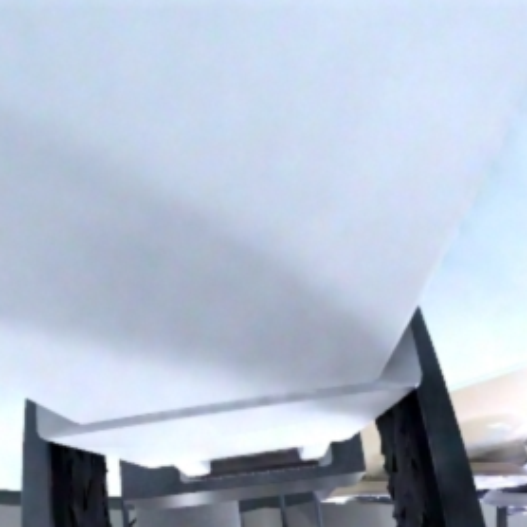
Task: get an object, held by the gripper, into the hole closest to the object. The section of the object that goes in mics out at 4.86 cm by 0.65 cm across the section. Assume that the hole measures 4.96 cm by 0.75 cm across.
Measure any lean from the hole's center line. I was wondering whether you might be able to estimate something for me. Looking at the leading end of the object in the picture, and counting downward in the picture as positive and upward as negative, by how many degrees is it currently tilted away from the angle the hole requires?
-4°
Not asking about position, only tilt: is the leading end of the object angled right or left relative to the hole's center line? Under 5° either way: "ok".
ok
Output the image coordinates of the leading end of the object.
x=254, y=458
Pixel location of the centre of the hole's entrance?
x=255, y=462
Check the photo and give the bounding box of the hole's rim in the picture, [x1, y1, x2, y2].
[186, 444, 325, 481]
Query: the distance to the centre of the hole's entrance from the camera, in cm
18.0 cm
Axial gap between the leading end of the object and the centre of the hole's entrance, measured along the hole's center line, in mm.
Can't tell exactly from nearly end-on: about 0 to 17 mm. A side view would help.
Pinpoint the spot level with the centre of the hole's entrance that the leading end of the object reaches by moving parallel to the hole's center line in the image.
x=256, y=463
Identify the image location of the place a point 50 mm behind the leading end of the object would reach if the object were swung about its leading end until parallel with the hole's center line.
x=239, y=415
